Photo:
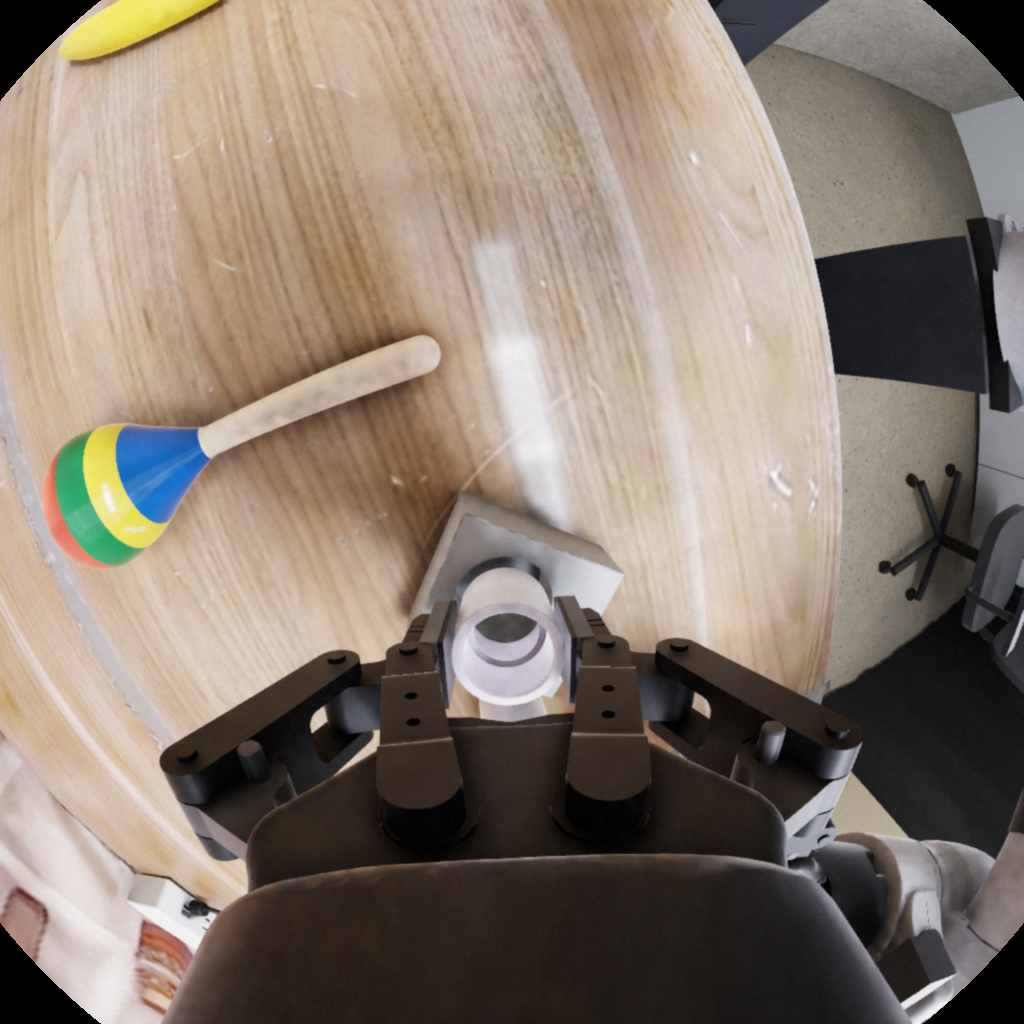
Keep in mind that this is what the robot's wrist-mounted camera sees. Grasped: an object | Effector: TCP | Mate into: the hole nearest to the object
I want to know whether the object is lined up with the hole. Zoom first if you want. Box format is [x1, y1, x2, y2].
[360, 500, 590, 730]
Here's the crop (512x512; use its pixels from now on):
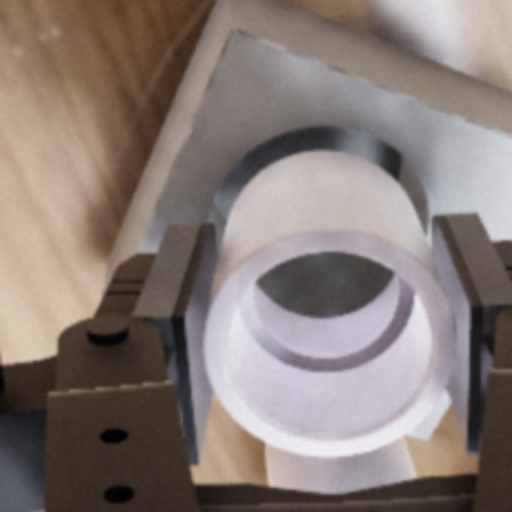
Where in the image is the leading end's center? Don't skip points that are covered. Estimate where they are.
[322, 244]
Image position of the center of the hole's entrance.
[320, 228]
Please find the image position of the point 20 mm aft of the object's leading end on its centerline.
[325, 285]
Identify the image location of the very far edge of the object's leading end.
[343, 330]
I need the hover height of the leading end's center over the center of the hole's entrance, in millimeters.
5.5
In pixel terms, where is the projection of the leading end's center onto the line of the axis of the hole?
[323, 243]
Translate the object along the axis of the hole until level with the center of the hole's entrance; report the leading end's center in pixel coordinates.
[319, 228]
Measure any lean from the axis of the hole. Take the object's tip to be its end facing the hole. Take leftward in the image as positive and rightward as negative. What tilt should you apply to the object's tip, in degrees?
3°
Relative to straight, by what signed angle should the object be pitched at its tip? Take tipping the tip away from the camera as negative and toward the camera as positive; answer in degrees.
+12°
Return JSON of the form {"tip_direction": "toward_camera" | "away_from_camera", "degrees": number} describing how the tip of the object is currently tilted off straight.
{"tip_direction": "away_from_camera", "degrees": 12}
